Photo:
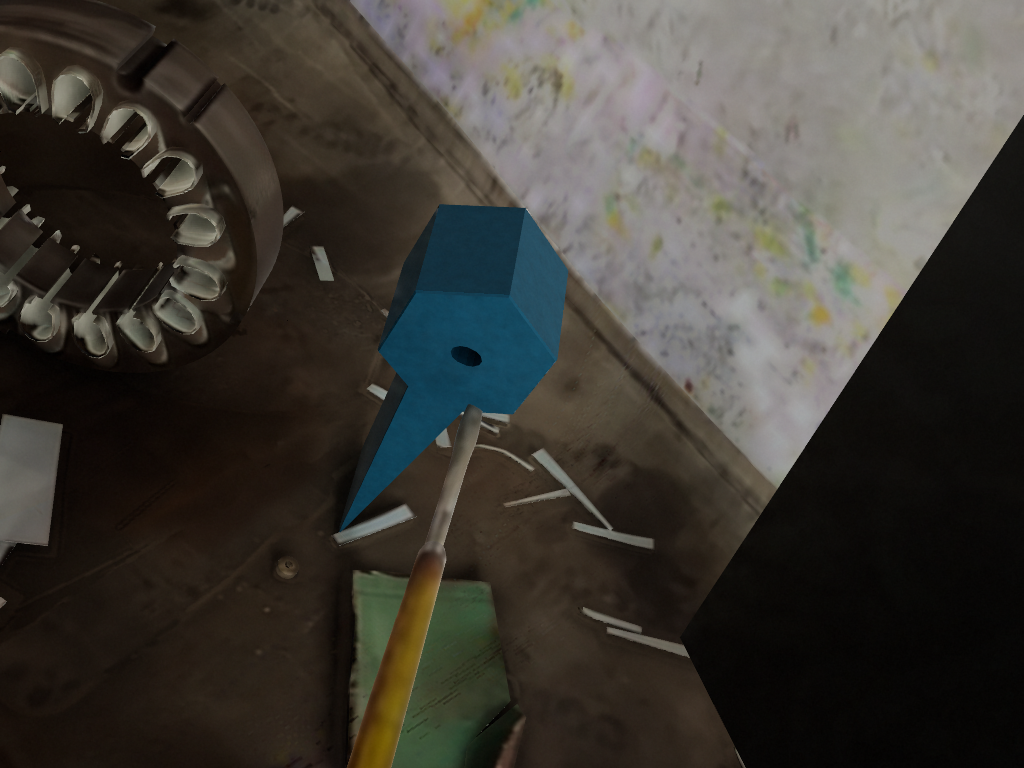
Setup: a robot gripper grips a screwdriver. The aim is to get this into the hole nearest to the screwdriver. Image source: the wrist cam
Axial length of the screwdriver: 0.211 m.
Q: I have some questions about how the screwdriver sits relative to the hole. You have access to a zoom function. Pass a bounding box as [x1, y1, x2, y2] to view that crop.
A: [420, 330, 590, 500]
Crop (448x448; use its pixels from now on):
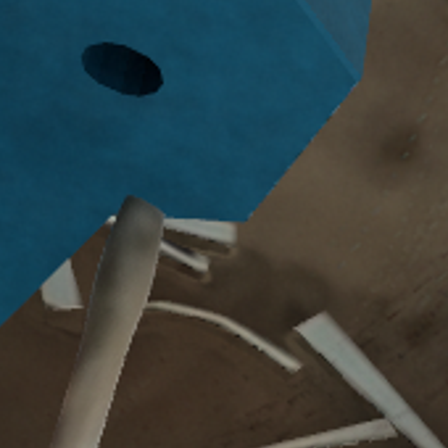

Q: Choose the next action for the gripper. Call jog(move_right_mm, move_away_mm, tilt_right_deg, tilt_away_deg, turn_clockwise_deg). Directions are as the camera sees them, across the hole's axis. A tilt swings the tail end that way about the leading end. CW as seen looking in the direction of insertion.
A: jog(-4.3, -1.8, 3, 9, 0)
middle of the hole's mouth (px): (122, 69)
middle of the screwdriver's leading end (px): (145, 204)
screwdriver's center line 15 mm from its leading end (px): (114, 309)
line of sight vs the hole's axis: 42 deg
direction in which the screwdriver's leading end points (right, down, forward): [0.14, -0.55, 0.82]
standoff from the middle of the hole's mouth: 14.0 mm
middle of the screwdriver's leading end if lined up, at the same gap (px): (98, 178)
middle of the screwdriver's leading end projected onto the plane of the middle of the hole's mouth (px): (167, 94)
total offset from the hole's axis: 4.7 mm
